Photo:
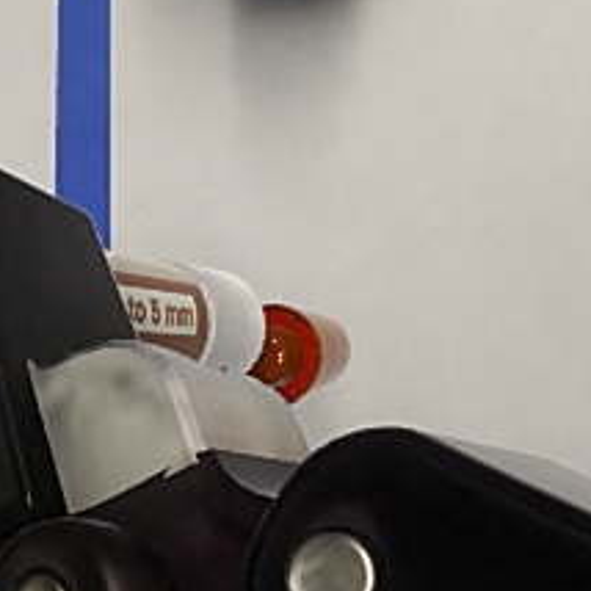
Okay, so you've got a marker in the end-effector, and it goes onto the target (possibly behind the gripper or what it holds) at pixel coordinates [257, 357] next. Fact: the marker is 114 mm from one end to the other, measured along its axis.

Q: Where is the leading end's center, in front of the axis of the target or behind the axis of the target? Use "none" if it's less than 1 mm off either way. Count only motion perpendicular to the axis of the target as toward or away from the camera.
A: in front

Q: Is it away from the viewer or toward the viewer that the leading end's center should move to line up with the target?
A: away

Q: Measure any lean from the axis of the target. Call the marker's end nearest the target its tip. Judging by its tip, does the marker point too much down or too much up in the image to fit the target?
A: down

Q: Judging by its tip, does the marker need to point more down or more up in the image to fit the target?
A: up

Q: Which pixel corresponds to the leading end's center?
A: (210, 329)

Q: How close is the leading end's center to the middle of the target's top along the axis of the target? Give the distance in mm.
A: 23 mm

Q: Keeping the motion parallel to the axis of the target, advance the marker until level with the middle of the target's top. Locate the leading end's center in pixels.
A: (271, 328)
